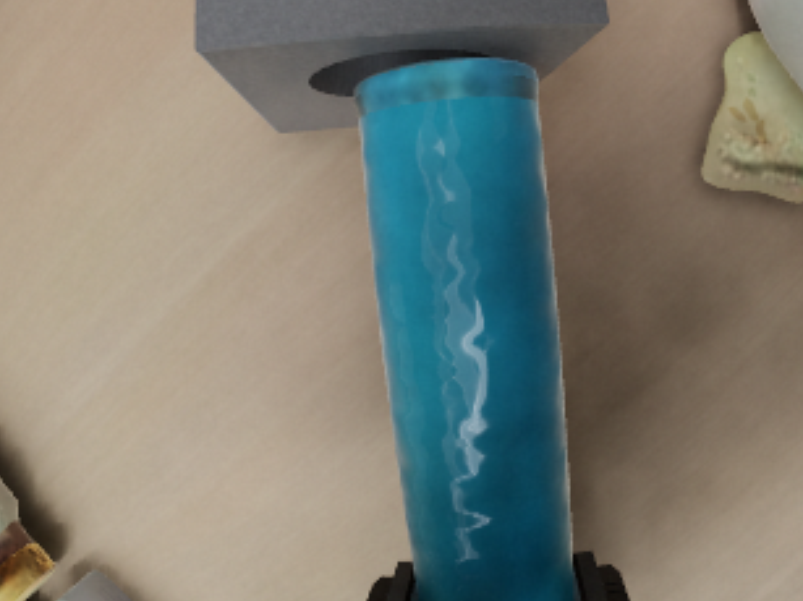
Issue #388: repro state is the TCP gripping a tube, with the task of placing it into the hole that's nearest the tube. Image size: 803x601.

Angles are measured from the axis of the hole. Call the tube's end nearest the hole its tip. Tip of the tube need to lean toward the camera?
No
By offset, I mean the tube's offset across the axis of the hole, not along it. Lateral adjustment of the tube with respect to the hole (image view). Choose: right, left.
Left
